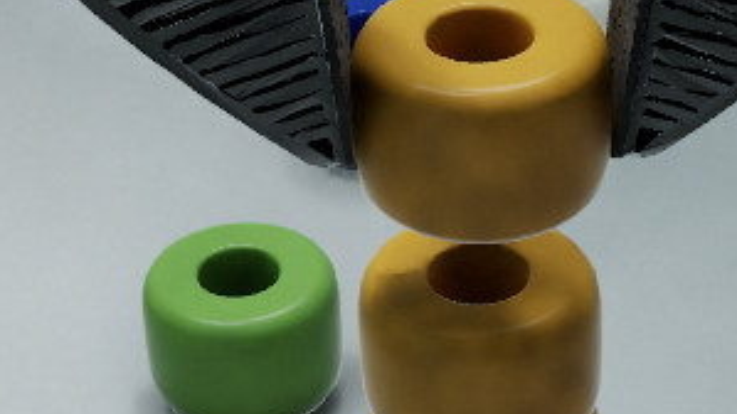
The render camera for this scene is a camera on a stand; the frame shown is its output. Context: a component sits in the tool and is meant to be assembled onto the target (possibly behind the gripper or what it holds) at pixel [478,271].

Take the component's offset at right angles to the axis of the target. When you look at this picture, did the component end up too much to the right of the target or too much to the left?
right
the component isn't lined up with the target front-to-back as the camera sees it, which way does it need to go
back, away from the camera
